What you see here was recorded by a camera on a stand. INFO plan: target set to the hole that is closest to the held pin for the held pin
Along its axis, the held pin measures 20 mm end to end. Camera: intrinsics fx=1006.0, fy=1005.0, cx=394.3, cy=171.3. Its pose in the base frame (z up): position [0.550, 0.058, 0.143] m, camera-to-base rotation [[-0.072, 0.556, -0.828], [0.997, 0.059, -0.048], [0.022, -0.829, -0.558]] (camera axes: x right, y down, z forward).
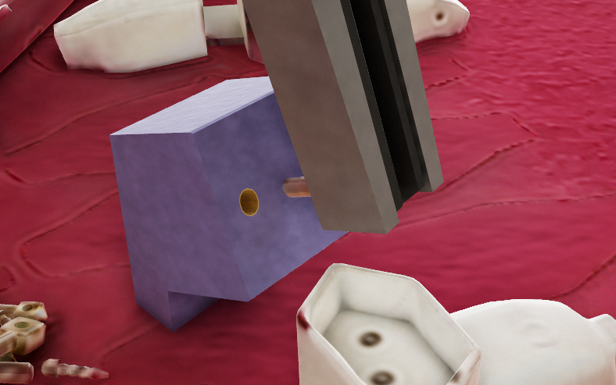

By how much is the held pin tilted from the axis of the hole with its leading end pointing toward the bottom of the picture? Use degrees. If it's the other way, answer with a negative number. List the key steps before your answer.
Leading end at x=287, y=188
10 mm back along its center line: x=323, y=184
If it were straight, that would be at x=325, y=188
The difference has a component of 4.7 px toward the top of the picture
At about 5.57 px/mm, that's 4.7 / 5.57 = 0.8 mm
Its tail end leans asin(0.8 / 10) = 5° that way, so its leading end points toward the bottom of the picture
=> 5
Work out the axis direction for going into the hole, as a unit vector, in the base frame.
[-0.49, -0.79, -0.38]
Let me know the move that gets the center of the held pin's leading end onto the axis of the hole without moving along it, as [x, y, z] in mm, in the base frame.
[6.5, -4.5, 1.0]
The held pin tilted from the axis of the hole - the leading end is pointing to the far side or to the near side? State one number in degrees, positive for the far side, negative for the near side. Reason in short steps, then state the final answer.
If it were straight, the held pin would be seen about 43° from end-on
It's seen about 41° from end-on
Its tail end leans 43 - 41 = 2° to the near side, so its leading end points to the far side
=> 2
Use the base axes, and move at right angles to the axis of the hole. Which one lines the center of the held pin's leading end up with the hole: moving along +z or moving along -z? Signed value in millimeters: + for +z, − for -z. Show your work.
Move toward the bottom of the picture ≈ 2.8 mm, along [0.58, 0.03, -0.81]
Move to the far side ≈ -7.5 mm, along [-0.65, 0.62, -0.44]
z: 2.8 × -0.81 + -7.5 × -0.44 = 1.0 mm
=> 1.0
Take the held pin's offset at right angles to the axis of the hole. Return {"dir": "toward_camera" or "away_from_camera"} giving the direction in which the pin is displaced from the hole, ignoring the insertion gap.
{"dir": "away_from_camera"}
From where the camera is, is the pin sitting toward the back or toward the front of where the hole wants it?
back
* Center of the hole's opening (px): x=249, y=202
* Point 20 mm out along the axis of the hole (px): x=327, y=205
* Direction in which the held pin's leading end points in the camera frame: [-0.72, 0.08, 0.68]
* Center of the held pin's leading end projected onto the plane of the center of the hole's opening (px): x=280, y=187
